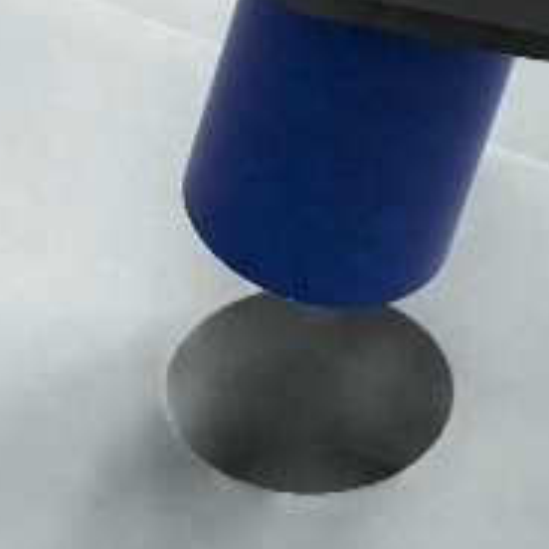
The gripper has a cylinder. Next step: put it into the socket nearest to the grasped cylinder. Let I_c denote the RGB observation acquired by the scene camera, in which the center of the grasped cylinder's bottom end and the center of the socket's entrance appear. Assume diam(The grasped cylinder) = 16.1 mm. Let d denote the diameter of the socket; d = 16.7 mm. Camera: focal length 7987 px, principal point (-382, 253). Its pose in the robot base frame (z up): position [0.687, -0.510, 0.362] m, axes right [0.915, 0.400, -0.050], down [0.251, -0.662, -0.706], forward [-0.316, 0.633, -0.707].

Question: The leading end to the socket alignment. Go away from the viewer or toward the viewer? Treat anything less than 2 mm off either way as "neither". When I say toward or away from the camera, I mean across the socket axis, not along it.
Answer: toward
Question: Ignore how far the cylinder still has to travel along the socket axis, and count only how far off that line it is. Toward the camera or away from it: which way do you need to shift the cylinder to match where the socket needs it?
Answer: Toward
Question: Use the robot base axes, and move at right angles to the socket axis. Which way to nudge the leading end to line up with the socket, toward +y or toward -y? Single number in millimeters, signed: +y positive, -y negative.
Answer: -2.7
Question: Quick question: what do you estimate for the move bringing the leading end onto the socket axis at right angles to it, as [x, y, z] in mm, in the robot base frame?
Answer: [0.7, -2.7, 0.0]
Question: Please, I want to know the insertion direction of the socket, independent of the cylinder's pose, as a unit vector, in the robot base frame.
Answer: [0.00, 0.00, -1.00]
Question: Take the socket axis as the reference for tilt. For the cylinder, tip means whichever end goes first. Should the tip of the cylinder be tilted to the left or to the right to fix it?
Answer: The tip should be tilted to the right.
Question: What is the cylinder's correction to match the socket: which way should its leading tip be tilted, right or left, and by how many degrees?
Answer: Right, 12.4 degrees
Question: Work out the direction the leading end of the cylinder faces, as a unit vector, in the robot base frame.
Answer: [-0.20, -0.08, -0.98]
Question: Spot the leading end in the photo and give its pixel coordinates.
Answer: (315, 214)
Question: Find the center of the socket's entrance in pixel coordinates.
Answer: (308, 388)
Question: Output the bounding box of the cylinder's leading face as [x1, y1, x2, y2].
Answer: [181, 117, 449, 314]
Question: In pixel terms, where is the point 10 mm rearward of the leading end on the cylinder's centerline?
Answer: (355, 93)
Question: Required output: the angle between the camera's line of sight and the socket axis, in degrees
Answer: 43.9°
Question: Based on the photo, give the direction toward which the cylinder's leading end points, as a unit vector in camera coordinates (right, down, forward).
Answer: [-0.17, 0.69, 0.70]
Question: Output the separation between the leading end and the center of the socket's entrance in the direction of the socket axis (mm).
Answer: 11.7 mm
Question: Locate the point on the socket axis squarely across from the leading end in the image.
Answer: (310, 248)
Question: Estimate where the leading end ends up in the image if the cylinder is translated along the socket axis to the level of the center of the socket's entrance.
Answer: (313, 354)
